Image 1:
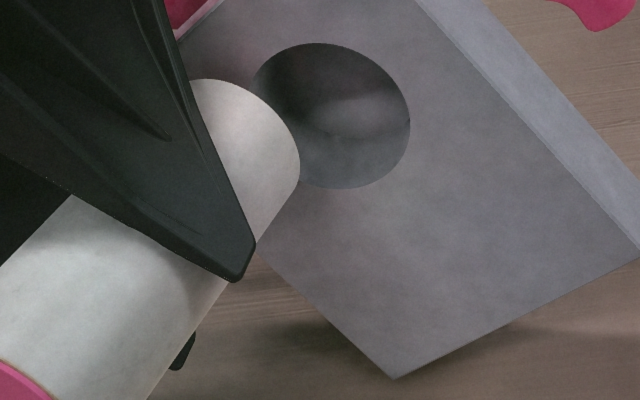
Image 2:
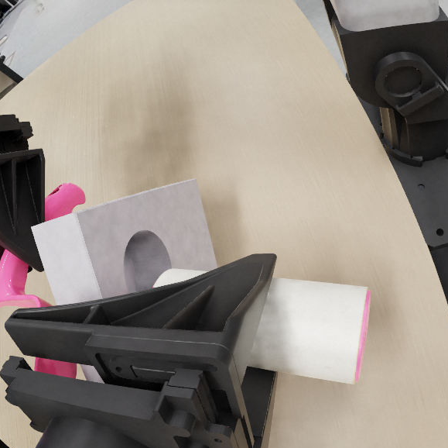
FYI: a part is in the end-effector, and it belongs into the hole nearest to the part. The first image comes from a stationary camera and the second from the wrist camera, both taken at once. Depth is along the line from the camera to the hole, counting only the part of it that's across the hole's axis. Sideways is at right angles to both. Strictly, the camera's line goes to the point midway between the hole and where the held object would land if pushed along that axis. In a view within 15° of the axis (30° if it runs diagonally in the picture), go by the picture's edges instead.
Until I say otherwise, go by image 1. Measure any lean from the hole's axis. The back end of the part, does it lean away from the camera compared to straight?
Yes
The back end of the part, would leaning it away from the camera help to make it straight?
No
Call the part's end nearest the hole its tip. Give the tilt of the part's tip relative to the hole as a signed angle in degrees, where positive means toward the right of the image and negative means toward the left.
+7°
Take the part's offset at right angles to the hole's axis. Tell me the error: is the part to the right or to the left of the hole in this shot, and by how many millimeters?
To the left, 20.4 millimeters
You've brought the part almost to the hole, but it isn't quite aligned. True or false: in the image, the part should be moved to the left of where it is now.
False
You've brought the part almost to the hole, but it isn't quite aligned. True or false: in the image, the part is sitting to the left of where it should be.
True
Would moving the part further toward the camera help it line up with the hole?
Yes
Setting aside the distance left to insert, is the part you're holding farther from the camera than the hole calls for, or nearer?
Farther
